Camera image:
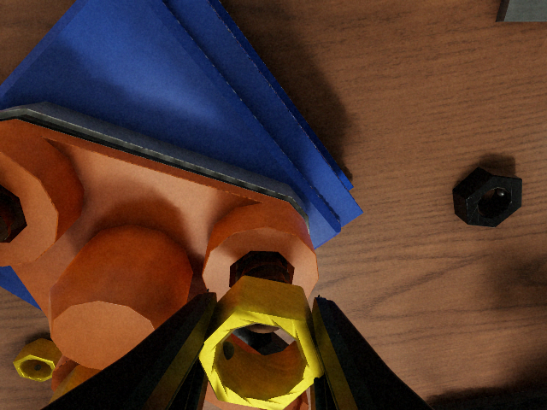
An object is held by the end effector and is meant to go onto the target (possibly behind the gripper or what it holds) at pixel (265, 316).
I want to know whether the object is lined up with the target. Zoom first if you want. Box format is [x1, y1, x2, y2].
[180, 250, 340, 410]
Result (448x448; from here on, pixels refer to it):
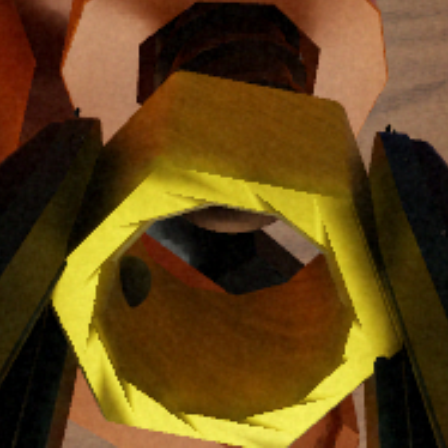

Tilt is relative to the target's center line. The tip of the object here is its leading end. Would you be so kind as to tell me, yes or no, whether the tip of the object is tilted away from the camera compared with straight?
Yes

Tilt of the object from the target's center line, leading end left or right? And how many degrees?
right, 6°

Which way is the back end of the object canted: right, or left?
It's canted left.

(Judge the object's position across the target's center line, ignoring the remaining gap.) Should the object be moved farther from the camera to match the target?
Yes

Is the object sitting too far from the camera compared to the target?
No

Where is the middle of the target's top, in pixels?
(237, 185)

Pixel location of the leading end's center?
(232, 204)

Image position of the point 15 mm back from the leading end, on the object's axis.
(223, 307)

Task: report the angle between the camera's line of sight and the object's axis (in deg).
36°

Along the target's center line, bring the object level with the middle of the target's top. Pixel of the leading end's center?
(229, 170)

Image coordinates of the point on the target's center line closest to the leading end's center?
(240, 219)

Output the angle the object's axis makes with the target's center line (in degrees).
13°
